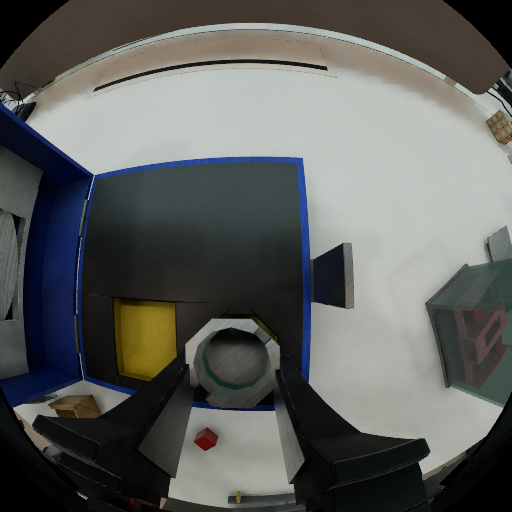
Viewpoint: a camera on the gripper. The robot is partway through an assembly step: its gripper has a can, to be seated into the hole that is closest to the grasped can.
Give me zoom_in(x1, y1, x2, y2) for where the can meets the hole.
zoom_in(160, 280, 310, 430)
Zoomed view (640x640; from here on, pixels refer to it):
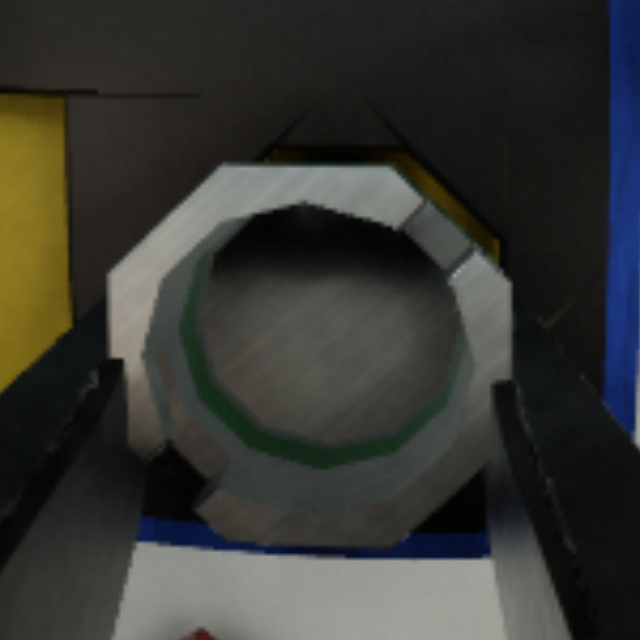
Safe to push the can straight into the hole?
No. Swing the can's rear end 6.8° away from the camera, pivoting on its leading end. Then slide it straight in.
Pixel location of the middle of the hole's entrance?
[339, 305]
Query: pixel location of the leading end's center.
[330, 316]
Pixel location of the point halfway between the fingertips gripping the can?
[321, 322]
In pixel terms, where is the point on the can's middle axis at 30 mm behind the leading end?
[305, 365]
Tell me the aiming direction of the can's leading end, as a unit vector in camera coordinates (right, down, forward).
[0.00, 0.27, 0.96]
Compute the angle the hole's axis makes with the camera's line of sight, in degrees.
17.0°
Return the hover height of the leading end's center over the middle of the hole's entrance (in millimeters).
6.0 mm
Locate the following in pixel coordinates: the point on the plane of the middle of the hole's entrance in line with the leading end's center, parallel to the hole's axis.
[334, 304]
